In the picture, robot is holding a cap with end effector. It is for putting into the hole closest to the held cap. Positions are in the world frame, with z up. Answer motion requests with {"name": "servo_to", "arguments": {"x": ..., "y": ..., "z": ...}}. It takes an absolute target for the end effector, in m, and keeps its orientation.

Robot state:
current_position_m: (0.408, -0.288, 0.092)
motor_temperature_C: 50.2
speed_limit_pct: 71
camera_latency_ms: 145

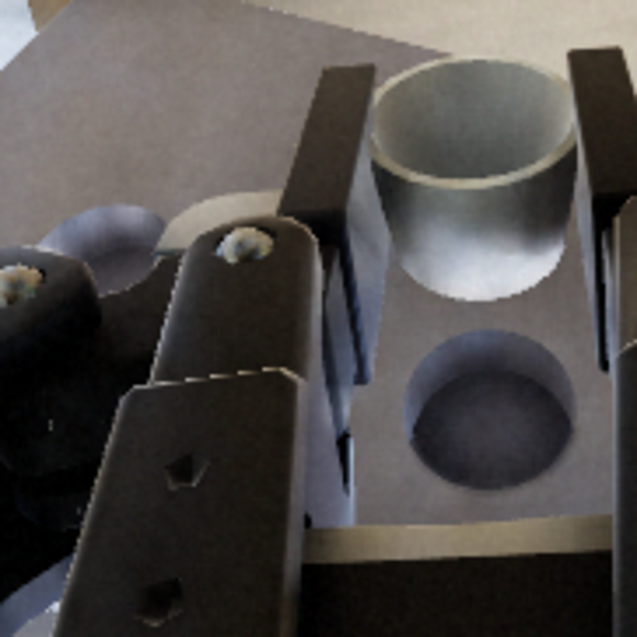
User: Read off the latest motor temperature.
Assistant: 50.2 C
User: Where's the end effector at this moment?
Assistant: (0.408, -0.288, 0.092)
